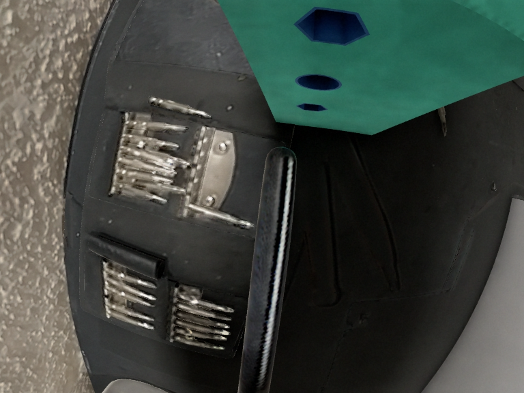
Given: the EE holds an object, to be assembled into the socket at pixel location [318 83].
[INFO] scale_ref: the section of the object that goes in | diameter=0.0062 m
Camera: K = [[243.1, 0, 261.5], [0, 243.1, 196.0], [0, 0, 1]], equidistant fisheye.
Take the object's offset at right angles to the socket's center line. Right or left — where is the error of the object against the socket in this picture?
Left
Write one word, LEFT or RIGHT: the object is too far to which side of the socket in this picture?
LEFT
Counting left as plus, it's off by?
5.8 mm
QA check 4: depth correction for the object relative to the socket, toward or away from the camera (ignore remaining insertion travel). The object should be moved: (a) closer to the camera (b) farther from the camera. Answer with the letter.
b
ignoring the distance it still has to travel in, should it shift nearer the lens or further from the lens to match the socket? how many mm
further from the lens, 9.3 mm
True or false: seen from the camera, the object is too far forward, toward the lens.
True
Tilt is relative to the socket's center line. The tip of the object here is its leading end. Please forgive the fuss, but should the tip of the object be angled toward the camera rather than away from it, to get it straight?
Yes
